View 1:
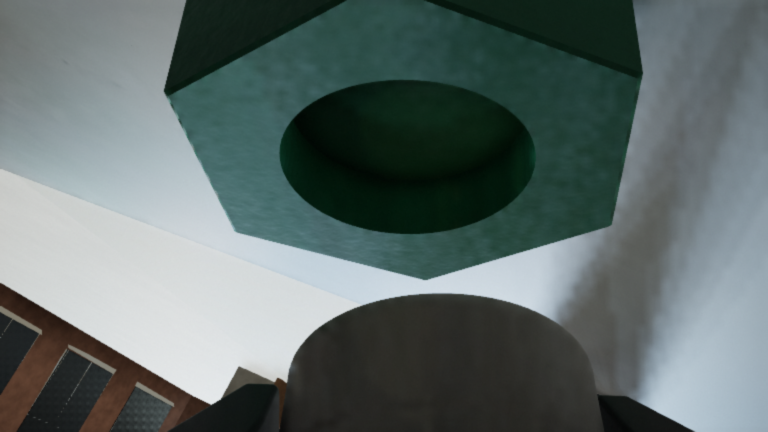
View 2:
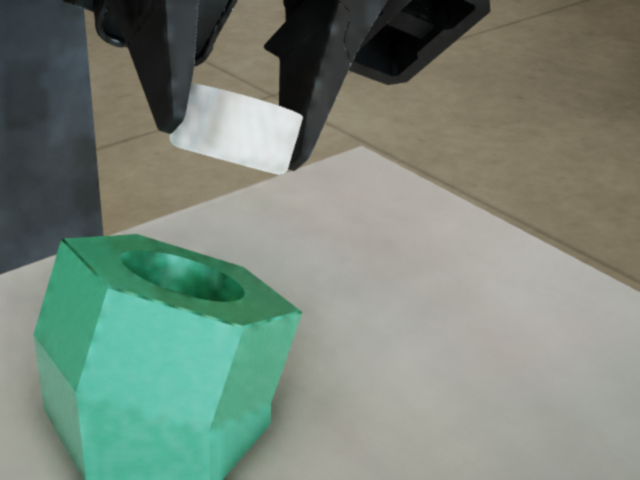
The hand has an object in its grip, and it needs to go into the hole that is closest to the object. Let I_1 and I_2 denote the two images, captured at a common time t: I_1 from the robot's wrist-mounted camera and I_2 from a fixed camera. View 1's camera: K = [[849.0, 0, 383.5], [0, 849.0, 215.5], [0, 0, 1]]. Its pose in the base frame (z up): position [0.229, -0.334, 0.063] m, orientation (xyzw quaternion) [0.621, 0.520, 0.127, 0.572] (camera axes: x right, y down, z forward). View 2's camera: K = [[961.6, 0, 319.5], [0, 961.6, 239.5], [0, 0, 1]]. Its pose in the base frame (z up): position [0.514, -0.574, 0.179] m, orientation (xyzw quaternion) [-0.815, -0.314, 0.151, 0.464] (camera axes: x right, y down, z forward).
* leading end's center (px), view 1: (439, 372)
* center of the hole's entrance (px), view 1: (407, 167)
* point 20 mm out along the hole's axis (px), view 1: (402, 279)
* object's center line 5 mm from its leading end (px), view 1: (440, 408)
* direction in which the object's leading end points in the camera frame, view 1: [0.04, -0.75, 0.66]
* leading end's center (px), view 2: (228, 161)
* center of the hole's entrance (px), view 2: (184, 275)
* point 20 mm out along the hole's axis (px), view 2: (203, 214)
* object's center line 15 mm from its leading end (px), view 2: (240, 113)
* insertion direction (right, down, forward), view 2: [-0.32, 0.93, 0.19]
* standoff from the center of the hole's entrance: 36.7 mm
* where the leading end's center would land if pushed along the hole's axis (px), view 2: (192, 270)
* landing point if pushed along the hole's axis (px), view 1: (444, 142)
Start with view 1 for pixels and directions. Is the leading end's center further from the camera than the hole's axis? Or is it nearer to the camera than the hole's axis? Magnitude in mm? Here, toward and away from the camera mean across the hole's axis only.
nearer, 6.7 mm
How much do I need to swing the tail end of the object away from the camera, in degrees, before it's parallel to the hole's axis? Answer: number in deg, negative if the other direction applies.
9
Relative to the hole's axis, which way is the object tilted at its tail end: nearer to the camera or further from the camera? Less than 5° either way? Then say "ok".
nearer
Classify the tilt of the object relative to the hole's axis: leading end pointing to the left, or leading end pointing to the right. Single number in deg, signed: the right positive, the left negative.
-1
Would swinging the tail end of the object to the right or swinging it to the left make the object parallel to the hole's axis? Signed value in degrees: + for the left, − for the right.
1
